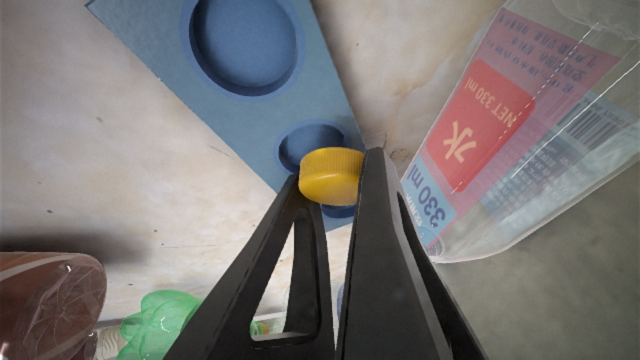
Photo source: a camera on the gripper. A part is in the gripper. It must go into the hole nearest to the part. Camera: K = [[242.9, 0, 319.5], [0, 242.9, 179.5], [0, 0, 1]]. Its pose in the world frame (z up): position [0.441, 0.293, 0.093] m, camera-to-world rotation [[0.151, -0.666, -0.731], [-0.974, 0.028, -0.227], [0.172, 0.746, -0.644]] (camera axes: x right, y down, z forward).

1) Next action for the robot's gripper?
Tilt the part's rear end 17° to the right and 12° toward the viewer, pivoting on its leading end. Shift the part 0.0082 m to the left and 0.0032 m away from the viewer. Then guide it straight in.
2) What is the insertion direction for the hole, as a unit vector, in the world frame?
[0.00, 0.00, -1.00]
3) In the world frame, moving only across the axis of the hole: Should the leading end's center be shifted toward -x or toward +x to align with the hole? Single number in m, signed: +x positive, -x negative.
-0.0059
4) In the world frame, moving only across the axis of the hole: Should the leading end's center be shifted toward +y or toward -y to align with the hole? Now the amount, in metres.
+y, 0.0066 m
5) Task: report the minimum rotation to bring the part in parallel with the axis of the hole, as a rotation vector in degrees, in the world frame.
[12, 17, 0]
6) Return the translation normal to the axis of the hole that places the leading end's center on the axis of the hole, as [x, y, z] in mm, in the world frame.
[-5.9, 6.6, 0.0]
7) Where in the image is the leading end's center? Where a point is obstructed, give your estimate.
(337, 167)
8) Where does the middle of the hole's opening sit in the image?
(313, 152)
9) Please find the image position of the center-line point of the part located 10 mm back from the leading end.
(336, 190)
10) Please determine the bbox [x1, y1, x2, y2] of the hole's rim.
[278, 123, 346, 175]
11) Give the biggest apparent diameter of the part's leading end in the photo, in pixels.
75 px
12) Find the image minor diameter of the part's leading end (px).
37 px
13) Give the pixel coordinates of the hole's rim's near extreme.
(304, 125)
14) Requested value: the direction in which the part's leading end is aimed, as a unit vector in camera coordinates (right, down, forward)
[0.08, -0.89, 0.44]
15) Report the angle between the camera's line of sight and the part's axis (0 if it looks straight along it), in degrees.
61°
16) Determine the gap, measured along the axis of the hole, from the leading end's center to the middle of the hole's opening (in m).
0.0158 m
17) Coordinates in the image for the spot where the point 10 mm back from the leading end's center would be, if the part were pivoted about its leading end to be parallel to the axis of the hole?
(343, 186)
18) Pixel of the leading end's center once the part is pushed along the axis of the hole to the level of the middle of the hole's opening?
(329, 142)
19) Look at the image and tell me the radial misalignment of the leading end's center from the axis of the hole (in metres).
0.0088 m
